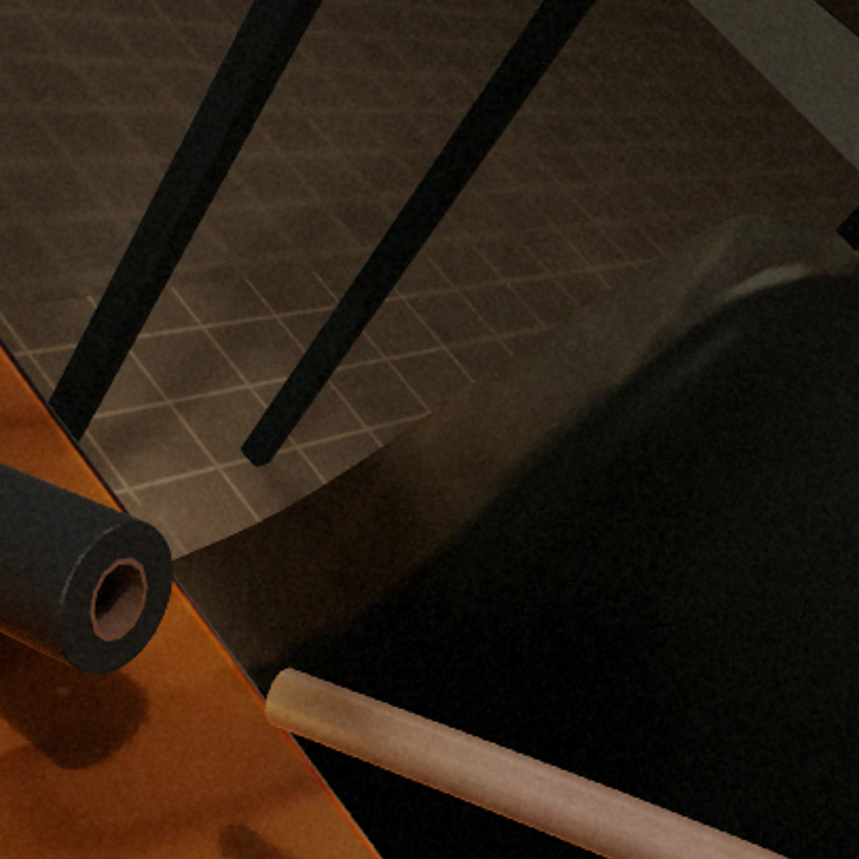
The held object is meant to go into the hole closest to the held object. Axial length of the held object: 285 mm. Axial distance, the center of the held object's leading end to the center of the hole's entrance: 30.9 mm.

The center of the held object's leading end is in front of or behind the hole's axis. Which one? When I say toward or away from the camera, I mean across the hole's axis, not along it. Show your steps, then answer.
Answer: Leading end at (277, 695), hole at (119, 599)
Gap along the axis ≈ 30.9 mm
Pushed straight in, it lands at (128, 625)
Its miss has a component of 19.5 px away from the viewer
Scale that way ≈ 3.78 px/mm
Offset = 19.5 / 3.78 = 5.2 mm
=> Behind
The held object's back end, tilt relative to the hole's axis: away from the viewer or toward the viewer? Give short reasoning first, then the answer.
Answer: If it were straight, the held object would be seen about 60° from end-on
It's seen about 67° from end-on
Its back end leans 67 - 60 = 7° away from the viewer, so its leading end points toward the viewer
=> Away
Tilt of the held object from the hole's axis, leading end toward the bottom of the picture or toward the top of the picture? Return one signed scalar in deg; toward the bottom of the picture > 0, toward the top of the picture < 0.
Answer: +5
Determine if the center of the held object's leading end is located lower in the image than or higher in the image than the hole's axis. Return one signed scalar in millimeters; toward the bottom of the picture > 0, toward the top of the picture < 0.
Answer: +3.1
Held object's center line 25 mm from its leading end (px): (428, 749)
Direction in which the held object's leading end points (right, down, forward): [-0.85, -0.30, 0.42]
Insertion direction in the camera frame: [-0.77, -0.36, 0.52]
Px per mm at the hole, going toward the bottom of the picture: 6.3
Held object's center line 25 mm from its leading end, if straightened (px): (416, 760)
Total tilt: 8 deg
